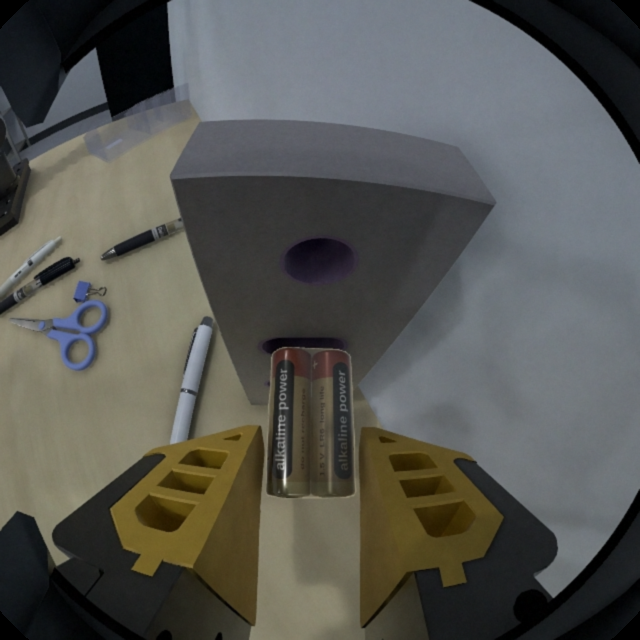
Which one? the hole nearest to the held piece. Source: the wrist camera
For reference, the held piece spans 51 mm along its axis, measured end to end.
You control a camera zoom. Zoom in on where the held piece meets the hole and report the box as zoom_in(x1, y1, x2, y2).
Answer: zoom_in(220, 270, 480, 530)
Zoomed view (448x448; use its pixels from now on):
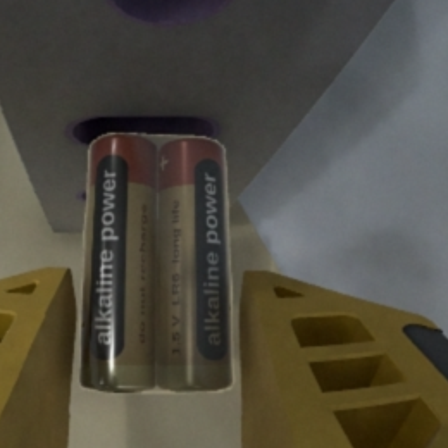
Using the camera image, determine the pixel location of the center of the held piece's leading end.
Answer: (158, 142)
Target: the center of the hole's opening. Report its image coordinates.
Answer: (143, 133)
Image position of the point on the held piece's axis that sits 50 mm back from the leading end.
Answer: (157, 389)
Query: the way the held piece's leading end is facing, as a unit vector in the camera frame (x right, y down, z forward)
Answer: [0.00, -0.87, 0.49]
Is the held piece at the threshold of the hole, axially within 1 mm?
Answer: no
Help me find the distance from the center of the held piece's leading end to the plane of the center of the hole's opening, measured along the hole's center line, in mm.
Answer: 4 mm
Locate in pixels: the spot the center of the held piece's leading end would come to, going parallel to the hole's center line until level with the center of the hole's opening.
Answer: (157, 125)
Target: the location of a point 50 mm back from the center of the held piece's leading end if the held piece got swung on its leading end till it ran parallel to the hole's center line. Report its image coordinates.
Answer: (173, 388)
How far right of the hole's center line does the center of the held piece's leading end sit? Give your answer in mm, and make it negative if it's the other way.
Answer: 3
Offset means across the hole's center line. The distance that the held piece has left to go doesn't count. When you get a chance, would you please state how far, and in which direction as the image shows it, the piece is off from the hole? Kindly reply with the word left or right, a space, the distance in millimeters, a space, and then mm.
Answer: right 3 mm
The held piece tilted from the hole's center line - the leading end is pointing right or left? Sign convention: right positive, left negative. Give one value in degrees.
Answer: 3.3
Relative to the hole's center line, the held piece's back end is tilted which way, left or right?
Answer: left
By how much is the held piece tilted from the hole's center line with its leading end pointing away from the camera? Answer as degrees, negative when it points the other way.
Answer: 1.0
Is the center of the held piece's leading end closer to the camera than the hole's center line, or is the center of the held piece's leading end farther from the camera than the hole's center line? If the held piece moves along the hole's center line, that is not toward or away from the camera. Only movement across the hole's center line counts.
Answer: closer
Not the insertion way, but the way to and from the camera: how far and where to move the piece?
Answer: 4 mm farther from the camera
